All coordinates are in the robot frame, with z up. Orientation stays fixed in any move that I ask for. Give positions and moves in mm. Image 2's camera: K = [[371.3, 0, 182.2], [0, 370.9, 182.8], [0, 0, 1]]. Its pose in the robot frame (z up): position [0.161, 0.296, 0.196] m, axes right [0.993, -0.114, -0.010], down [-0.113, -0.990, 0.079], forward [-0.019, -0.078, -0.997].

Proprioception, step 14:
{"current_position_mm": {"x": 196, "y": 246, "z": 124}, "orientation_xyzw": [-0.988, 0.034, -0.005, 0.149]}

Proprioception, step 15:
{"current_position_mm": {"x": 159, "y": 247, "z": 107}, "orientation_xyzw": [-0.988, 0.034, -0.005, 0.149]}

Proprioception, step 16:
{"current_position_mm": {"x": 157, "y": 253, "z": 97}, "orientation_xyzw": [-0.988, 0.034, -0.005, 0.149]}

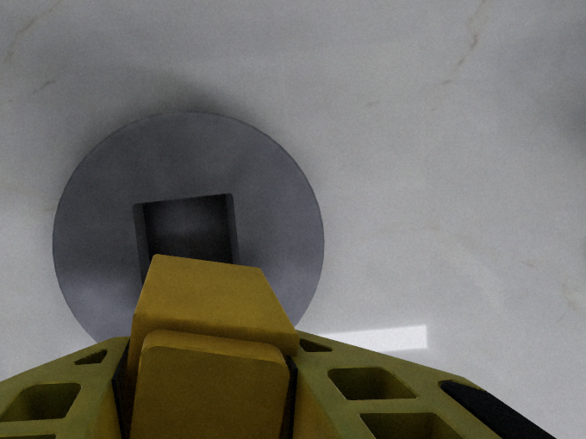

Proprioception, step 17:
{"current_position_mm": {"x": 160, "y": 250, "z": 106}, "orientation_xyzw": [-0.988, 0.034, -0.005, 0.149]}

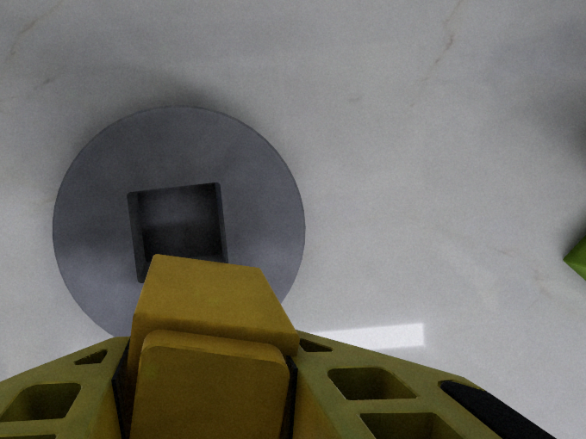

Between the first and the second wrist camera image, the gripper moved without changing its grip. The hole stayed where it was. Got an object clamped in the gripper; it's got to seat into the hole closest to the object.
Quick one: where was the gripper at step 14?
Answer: {"x": 196, "y": 246, "z": 124}
